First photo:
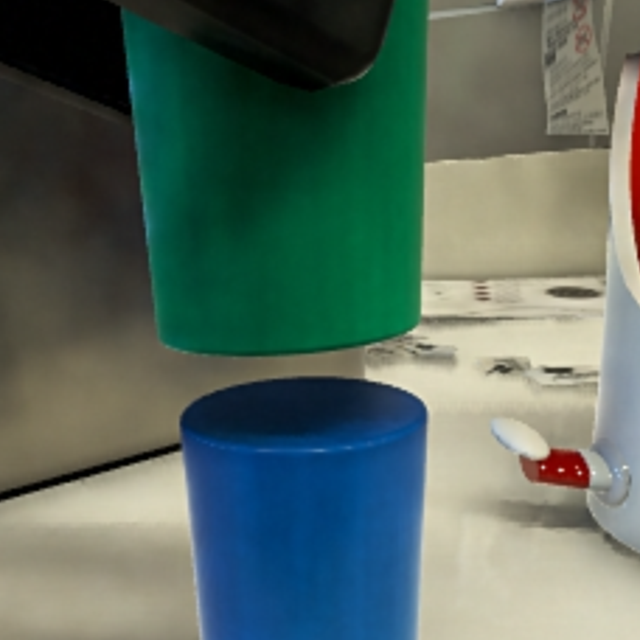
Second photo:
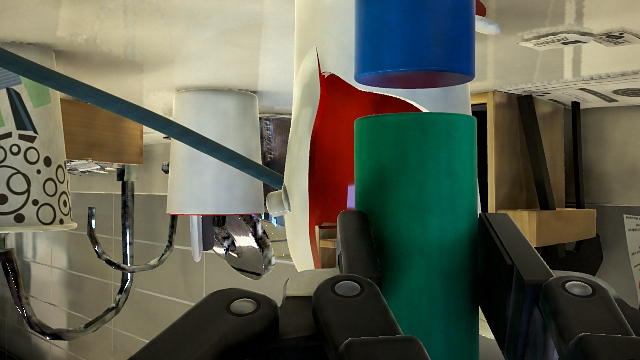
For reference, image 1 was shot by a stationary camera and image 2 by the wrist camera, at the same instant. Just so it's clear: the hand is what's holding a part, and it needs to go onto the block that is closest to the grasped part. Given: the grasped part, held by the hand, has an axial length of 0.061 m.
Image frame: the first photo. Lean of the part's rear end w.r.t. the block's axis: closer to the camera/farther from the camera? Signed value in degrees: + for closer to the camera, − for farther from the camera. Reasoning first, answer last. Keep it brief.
If it were straight, the part would be seen about 80° from end-on
It's seen about 80° from end-on
Its rear end leans 80 - 80 = 0°
Answer: 0
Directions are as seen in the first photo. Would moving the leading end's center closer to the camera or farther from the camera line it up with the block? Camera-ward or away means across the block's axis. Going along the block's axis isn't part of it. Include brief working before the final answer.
The first photo: leading end at (286, 329), block at (300, 405)
The second photo: leading end at (414, 118), block at (413, 80)
Let g be the gap along the axis, d the offset away from the first photo's camera, and s the offset to the right in the first photo
s ≈ -1.4 mm
In the first photo it looks 8.8 mm out along the axis: 0.96 g + 0.29 d = 8.8
In the second photo it looks 0.2 mm across the axis (right is positive): 0.74 d - 0.68 s = 0.2
Solving: g = 9.5 mm, d = -1.0 mm
Answer: farther
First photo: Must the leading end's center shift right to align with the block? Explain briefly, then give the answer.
Leading end at (286, 329), block at (300, 405)
Gap along the axis ≈ 9.5 mm
Pushed straight on, it lands at (288, 408)
Its miss has a component of 11.6 px left
Scale that way ≈ 8.32 px/mm
Offset = 11.6 / 8.32 = 1.4 mm
Answer: yes
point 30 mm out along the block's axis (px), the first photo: (292, 134)
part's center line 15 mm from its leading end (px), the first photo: (279, 191)
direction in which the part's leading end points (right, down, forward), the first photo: [0.09, 0.94, 0.34]
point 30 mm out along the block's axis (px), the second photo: (413, 202)
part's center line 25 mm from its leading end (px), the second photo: (415, 220)
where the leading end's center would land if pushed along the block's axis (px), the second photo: (414, 79)
